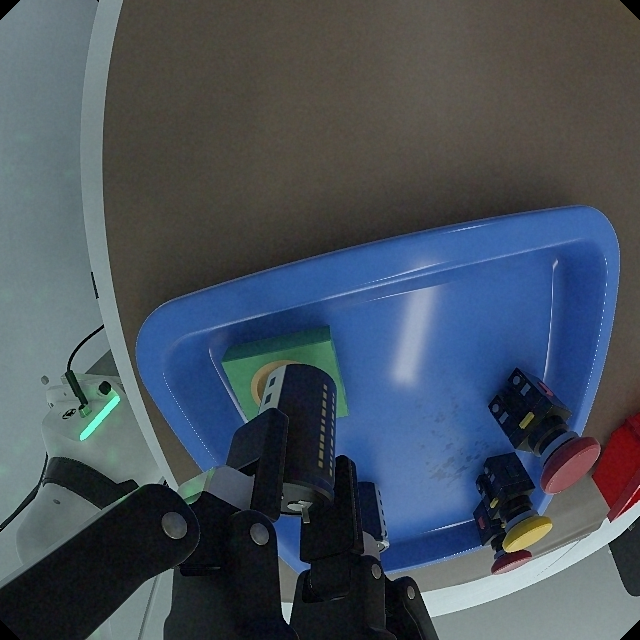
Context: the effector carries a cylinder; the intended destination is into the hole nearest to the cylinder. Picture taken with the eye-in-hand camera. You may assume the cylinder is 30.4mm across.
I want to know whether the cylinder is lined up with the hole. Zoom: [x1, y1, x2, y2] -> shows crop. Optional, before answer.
[180, 250, 470, 540]
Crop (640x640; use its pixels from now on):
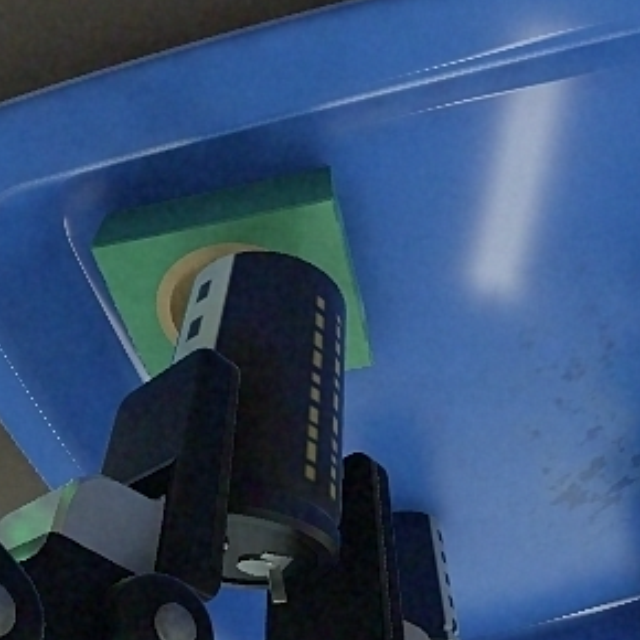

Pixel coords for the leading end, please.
(267, 306)

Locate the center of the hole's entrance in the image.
(237, 313)

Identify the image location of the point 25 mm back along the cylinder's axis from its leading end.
(252, 410)

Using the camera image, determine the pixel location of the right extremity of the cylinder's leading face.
(345, 316)

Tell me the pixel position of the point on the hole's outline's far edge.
(233, 363)

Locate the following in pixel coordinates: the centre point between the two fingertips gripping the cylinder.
(256, 434)

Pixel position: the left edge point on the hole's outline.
(169, 305)

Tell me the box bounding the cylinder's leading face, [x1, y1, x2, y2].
[190, 247, 346, 357]

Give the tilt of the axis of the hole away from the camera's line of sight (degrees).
38

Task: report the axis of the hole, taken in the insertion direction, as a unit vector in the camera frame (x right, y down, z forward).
[-0.01, -0.40, 0.92]

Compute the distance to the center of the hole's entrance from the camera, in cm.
15.4 cm

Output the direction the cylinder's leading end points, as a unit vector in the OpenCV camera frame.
[0.06, -0.53, 0.85]

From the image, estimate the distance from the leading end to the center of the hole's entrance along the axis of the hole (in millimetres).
18

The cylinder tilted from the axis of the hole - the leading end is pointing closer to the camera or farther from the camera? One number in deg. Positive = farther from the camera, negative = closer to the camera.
-9

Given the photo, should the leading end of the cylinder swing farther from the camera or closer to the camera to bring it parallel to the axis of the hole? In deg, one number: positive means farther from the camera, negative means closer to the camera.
+9

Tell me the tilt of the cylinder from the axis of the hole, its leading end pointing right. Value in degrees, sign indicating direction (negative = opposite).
+3

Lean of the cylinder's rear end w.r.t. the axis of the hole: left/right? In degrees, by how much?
3 deg left

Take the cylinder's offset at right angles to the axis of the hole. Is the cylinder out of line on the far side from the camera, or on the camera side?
On the camera side, 16 mm.

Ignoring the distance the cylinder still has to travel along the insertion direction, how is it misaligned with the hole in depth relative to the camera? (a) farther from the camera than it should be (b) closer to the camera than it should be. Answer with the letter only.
b
